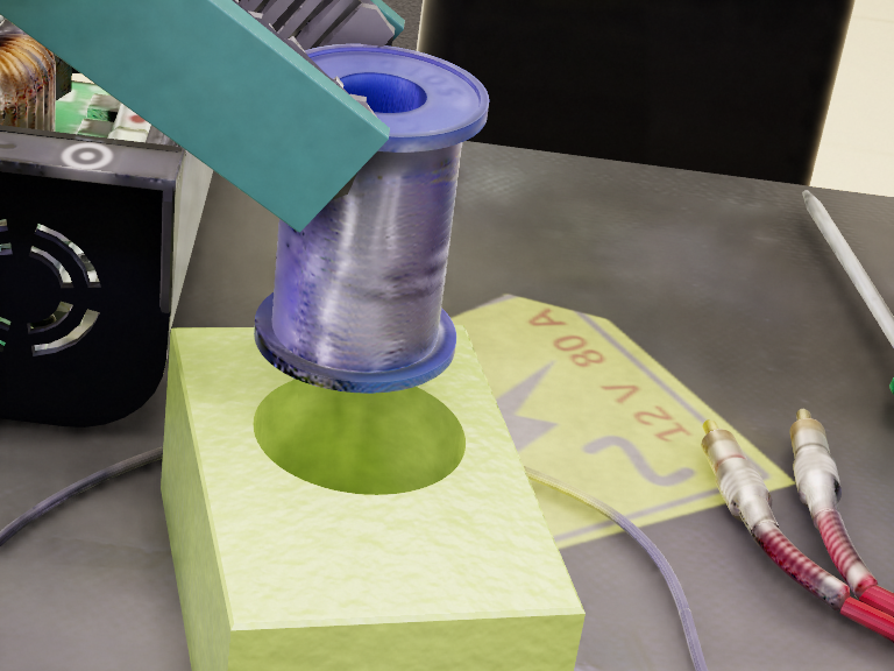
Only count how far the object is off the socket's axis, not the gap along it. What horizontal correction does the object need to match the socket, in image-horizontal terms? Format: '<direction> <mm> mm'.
right 3.2 mm
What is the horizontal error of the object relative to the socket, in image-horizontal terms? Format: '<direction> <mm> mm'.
left 3.2 mm
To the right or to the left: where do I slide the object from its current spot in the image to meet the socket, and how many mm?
To the right, 3.2 mm
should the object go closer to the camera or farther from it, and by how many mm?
closer to the camera, 1.1 mm
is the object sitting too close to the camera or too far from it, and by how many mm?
too far from the camera, 1.1 mm
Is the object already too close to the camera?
No
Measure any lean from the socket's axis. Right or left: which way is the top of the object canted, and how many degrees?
Left, 2 degrees
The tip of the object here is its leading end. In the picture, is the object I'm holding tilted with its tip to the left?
No
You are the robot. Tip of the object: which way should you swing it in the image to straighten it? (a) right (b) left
b
